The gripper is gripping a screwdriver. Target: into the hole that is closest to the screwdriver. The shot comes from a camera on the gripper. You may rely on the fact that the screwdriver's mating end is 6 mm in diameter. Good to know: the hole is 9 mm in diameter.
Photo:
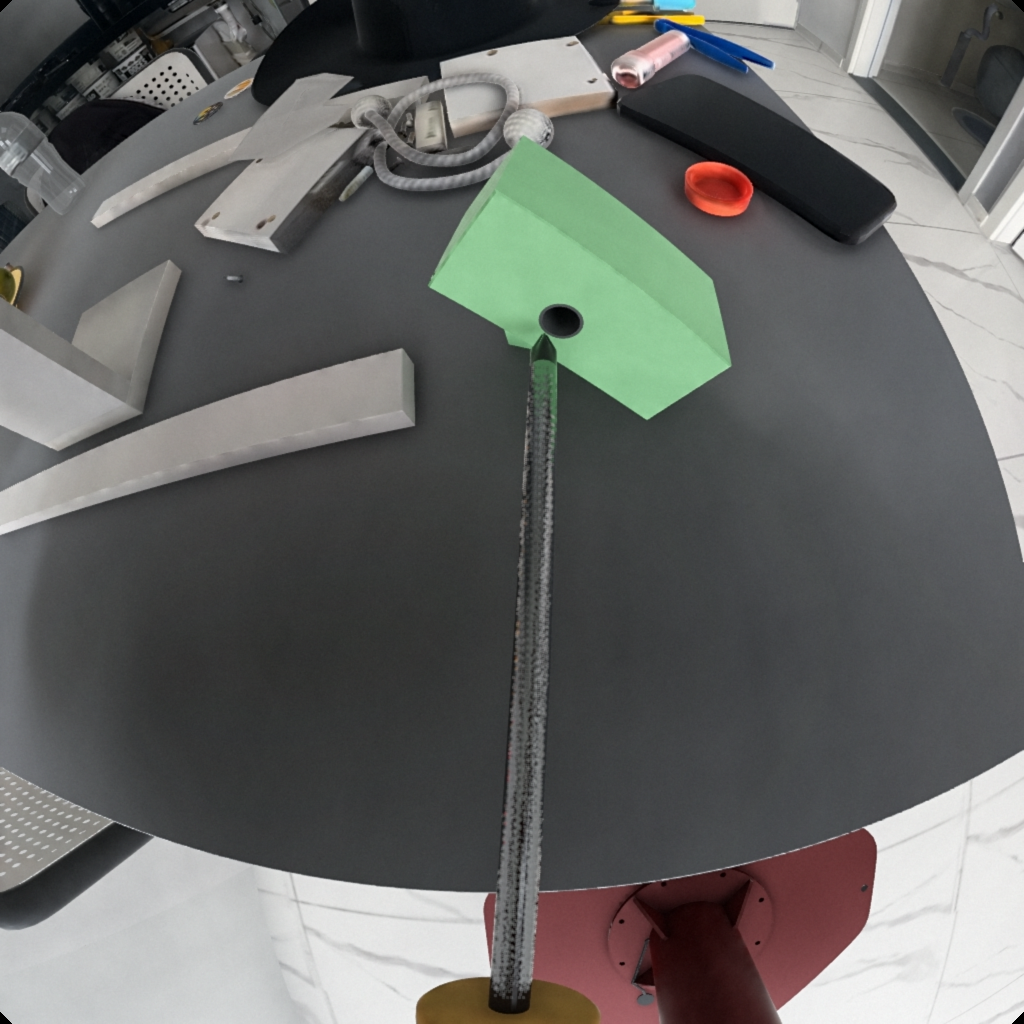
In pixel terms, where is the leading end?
[544, 335]

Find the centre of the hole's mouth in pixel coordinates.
[561, 321]

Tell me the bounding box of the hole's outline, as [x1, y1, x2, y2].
[542, 306, 580, 336]

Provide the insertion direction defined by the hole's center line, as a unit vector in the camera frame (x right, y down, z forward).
[0.16, -0.86, 0.48]

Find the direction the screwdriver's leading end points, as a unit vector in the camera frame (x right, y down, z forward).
[0.06, -0.86, 0.50]

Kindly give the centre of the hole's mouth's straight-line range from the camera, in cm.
11.8 cm

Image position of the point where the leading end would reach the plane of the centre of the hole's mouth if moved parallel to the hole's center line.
[545, 328]

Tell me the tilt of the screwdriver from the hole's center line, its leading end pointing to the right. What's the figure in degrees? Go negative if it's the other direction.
-5.3

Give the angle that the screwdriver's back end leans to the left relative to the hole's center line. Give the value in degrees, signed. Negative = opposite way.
-5.3

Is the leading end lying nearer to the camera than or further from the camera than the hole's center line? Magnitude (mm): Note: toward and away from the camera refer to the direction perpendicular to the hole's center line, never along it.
Further, 2.8 mm

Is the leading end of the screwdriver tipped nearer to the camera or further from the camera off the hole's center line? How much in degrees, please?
Further, 0.9°
